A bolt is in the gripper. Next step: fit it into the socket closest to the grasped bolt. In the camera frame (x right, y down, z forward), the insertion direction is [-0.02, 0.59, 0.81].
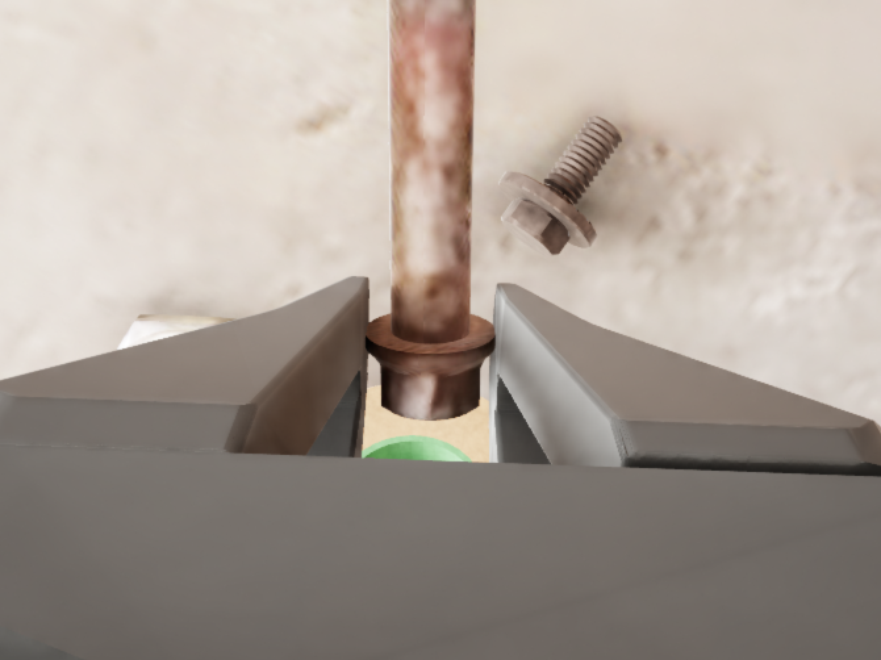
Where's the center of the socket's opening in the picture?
(410, 499)

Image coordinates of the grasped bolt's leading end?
(430, 401)

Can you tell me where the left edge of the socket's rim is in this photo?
(340, 501)

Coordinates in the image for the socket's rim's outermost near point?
(412, 562)

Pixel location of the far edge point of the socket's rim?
(409, 441)

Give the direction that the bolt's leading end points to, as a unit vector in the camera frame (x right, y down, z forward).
[-0.02, 0.92, 0.38]

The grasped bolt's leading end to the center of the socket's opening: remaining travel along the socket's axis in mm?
36 mm

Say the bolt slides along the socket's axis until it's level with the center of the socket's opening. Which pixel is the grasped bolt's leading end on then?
(431, 529)

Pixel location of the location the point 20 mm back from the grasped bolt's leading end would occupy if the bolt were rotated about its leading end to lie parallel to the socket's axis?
(429, 304)

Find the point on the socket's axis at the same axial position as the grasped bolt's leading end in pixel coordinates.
(405, 367)

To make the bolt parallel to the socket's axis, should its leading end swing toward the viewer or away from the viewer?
away

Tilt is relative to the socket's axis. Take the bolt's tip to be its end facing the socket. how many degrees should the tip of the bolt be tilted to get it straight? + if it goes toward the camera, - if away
-31°

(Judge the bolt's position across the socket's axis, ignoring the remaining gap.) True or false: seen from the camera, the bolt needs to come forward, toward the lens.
False

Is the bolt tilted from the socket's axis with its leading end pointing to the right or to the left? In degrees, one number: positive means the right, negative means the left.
-1

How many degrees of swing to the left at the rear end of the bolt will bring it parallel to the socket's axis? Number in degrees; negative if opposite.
1
